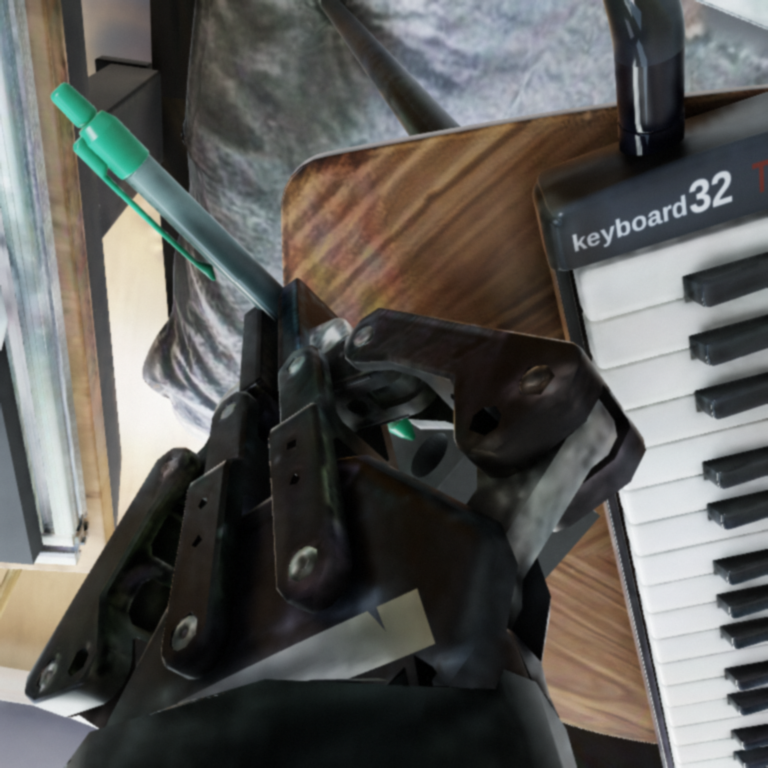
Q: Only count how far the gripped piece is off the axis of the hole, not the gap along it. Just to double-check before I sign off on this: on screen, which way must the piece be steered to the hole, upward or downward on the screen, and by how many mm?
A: Downward, 1.4 mm

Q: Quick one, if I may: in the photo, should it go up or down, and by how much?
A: Down, 1.4 mm

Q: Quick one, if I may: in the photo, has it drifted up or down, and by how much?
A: Up, 1.4 mm

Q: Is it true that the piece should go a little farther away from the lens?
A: No

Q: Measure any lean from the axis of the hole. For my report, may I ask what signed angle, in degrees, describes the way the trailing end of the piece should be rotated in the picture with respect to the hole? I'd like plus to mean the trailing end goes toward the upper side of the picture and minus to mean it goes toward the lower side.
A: -6°

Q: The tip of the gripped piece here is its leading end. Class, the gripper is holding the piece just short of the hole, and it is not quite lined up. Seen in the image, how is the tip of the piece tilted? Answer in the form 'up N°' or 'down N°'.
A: down 6°

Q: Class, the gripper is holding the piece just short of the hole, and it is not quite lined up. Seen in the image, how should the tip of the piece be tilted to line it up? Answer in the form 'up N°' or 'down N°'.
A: up 6°

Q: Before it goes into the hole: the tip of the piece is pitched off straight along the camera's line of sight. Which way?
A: Away from the lens
